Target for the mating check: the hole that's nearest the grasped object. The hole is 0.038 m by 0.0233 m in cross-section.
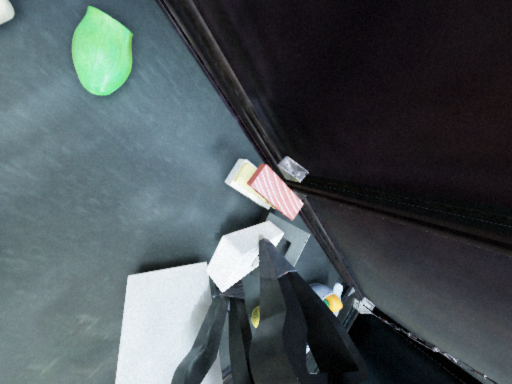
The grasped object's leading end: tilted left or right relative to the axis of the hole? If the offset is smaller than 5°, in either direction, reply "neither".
right
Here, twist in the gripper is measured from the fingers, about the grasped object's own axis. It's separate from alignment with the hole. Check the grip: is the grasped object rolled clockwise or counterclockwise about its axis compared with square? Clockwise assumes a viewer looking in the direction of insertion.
counterclockwise
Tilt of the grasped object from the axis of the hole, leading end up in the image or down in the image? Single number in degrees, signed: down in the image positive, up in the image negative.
-13.4
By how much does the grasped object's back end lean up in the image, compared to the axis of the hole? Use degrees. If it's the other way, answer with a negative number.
-13.4
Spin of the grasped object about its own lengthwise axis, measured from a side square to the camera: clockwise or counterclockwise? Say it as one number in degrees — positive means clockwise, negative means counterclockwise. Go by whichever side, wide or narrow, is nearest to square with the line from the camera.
-25.6
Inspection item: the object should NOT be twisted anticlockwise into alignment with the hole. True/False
False
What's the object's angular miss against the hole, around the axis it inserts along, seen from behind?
8.2 degrees clockwise
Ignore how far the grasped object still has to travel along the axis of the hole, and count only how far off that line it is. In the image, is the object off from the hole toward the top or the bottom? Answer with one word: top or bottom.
top
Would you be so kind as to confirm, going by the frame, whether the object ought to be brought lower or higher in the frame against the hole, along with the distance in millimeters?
Lower, 14.3 mm
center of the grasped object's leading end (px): [268, 239]
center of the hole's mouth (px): [274, 252]
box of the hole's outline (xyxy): [257, 231, 291, 274]
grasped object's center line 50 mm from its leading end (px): [240, 254]
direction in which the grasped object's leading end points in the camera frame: [0.54, -0.01, 0.84]
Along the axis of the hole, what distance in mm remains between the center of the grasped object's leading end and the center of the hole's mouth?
Unclear from nearly end-on: about 0 to 17 mm. A look from the side would help.
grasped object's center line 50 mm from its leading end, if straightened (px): [253, 240]
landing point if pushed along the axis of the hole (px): [271, 239]
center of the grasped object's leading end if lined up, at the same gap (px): [272, 253]
